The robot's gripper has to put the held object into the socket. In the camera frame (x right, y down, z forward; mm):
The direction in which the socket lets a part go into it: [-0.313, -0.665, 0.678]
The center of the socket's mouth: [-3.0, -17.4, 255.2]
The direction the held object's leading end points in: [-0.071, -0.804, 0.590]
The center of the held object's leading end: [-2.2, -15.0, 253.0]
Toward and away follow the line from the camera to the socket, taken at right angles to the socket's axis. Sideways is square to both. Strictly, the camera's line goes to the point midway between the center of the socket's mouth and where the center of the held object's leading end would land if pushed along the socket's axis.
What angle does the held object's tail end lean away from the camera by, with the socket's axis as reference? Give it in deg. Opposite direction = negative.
4

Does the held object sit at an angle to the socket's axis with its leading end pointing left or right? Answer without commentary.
Right

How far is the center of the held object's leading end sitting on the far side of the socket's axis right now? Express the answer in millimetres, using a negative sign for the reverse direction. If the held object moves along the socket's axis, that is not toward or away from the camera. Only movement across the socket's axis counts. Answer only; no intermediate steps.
0.1

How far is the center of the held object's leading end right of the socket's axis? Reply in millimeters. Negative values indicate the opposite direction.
-0.3
